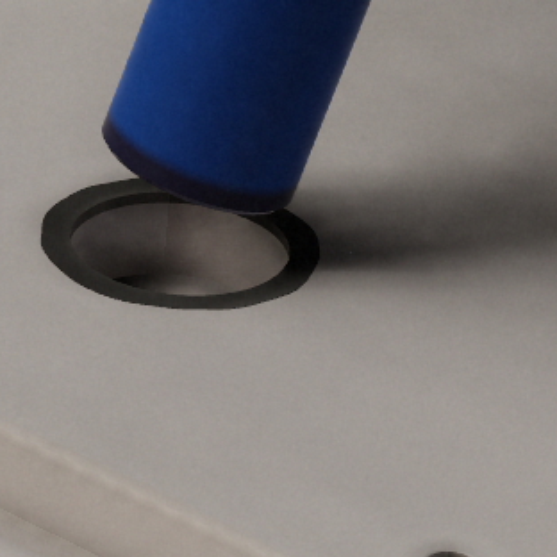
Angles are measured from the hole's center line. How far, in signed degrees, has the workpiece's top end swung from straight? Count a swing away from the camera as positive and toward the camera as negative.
+5°
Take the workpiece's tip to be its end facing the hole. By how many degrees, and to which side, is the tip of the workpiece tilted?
15° to the left
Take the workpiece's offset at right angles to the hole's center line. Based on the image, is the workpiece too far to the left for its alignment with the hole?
No
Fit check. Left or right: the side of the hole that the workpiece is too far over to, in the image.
Right
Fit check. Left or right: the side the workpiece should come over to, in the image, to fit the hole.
Left
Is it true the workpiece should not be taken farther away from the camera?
Yes
